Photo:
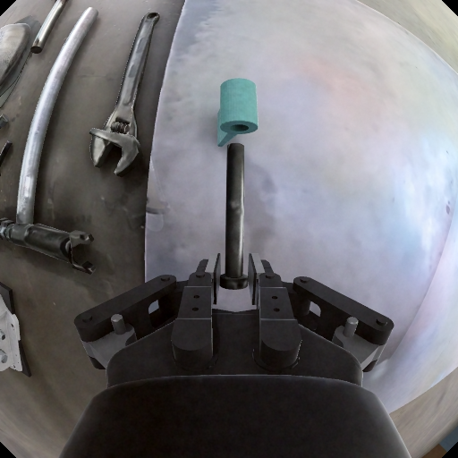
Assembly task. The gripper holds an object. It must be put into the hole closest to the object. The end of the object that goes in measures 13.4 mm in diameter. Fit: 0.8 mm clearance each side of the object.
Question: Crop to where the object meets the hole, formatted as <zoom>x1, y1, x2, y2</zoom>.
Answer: <zoom>180, 110, 300, 230</zoom>
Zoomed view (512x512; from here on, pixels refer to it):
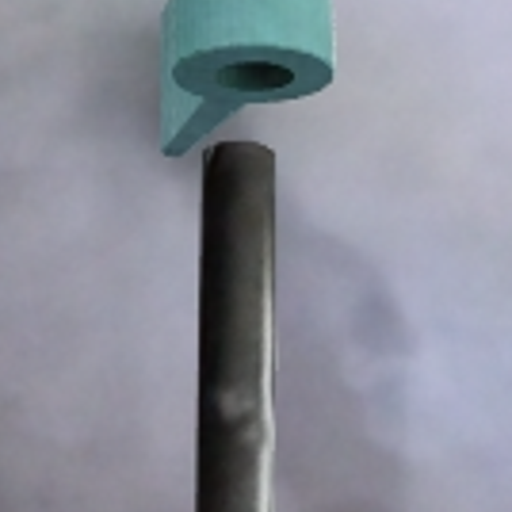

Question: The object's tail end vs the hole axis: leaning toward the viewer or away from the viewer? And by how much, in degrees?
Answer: 4° toward
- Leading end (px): x=238, y=152
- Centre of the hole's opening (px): x=253, y=77
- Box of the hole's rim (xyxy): [212, 61, 294, 90]
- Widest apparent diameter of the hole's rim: 82 px
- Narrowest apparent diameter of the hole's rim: 29 px
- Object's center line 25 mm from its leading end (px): x=237, y=286
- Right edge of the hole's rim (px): x=294, y=77
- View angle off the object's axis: 69°
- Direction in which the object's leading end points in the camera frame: [0.01, -1.00, -0.03]

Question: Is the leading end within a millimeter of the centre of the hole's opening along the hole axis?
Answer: No
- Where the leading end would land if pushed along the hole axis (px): x=237, y=73
